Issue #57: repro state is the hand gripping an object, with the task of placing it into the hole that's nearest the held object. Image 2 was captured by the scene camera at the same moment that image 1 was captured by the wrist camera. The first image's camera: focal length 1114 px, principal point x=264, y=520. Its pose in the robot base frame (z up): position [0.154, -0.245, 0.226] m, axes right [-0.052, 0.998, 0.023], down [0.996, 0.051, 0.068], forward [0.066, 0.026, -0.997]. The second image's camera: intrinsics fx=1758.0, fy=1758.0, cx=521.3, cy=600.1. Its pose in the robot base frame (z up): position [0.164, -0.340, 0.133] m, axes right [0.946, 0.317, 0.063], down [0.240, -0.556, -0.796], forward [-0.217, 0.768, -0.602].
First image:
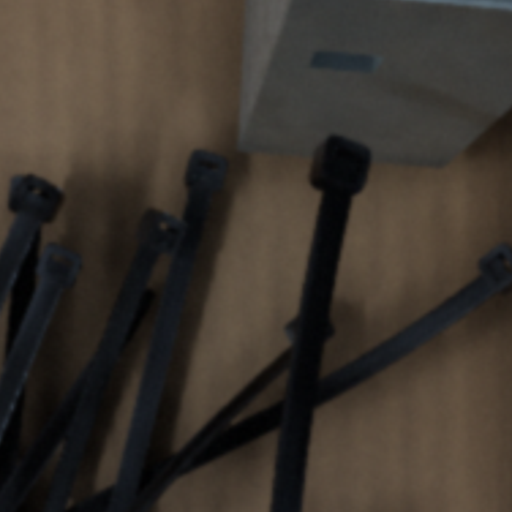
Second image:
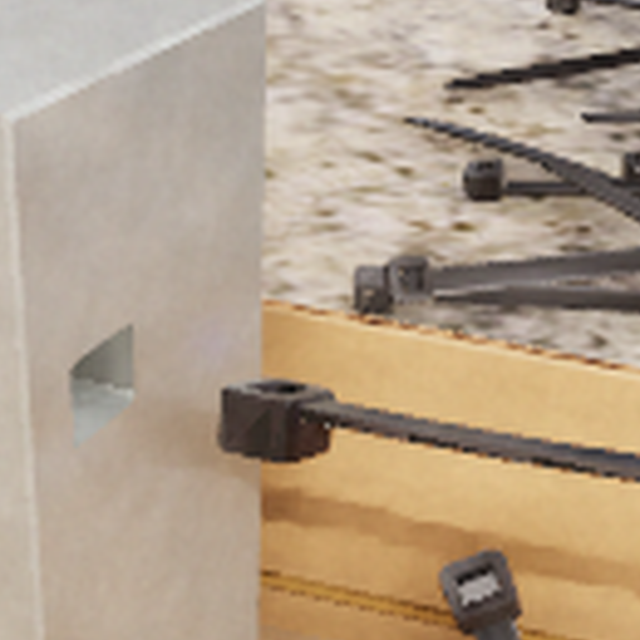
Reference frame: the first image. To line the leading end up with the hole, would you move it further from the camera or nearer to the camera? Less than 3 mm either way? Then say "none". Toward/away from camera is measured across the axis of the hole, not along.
none
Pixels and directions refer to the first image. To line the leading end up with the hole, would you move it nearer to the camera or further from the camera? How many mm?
further, 0.1 mm
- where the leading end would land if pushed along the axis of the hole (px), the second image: x=105, y=381
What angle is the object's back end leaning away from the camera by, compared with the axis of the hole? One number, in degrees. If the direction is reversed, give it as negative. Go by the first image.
-7
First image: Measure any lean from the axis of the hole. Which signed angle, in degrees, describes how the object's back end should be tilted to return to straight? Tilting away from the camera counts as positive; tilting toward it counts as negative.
+7°
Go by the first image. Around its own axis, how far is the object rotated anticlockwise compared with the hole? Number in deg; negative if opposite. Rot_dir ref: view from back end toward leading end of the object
-14
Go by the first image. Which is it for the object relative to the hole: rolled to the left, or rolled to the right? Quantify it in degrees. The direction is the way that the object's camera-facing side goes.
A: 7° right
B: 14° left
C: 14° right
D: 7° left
C
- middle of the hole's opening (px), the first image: x=345, y=62
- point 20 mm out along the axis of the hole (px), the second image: x=333, y=438
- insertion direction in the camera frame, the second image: [-0.95, -0.24, 0.22]
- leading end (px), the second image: x=233, y=411
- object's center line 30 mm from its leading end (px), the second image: x=596, y=458
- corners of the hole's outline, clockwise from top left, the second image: x=69, y=366, x=133, y=320, x=135, y=401, x=73, y=450
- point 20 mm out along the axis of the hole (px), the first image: x=337, y=201
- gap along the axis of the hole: 11.3 mm
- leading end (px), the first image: x=343, y=140
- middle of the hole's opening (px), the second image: x=103, y=384
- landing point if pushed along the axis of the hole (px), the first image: x=347, y=61
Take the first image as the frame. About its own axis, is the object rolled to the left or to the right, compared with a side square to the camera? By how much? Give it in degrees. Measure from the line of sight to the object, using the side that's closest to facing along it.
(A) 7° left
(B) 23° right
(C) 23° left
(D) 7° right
B
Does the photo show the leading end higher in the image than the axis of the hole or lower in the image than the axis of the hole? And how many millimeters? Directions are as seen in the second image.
higher, 0.3 mm
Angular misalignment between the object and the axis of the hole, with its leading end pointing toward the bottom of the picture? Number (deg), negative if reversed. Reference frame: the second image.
5
